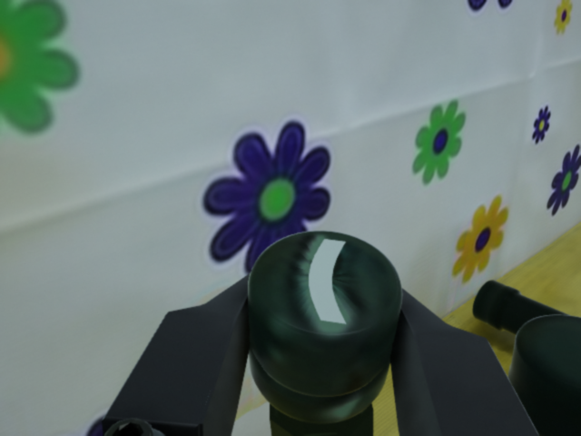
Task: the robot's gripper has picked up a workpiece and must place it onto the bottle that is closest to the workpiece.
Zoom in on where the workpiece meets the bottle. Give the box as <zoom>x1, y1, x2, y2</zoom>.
<zoom>180, 116, 500, 436</zoom>
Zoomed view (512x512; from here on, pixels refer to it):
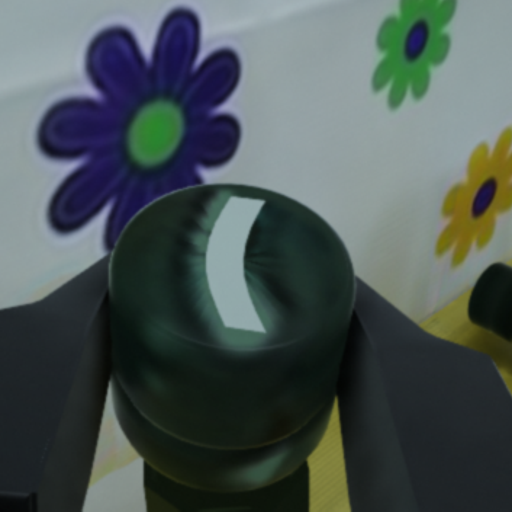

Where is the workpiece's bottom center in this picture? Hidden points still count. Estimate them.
x=220, y=394

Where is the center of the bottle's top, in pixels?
x=223, y=450

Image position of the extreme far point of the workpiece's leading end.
x=217, y=311

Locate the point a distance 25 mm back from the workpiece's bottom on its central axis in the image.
x=230, y=277

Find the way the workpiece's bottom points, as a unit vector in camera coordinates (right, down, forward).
[-0.02, 0.78, 0.63]

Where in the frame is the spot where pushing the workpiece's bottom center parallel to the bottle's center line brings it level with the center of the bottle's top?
x=223, y=452

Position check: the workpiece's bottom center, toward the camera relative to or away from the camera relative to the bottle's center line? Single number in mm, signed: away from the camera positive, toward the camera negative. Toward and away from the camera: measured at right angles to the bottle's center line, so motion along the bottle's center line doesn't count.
-0.3

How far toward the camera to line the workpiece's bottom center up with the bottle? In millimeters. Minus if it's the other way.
-0.3

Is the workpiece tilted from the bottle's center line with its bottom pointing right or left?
left

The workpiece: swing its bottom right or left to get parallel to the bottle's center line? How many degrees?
right, 5°

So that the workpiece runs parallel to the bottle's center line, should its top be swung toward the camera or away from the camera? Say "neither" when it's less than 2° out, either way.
away

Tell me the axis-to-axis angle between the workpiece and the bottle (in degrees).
14°
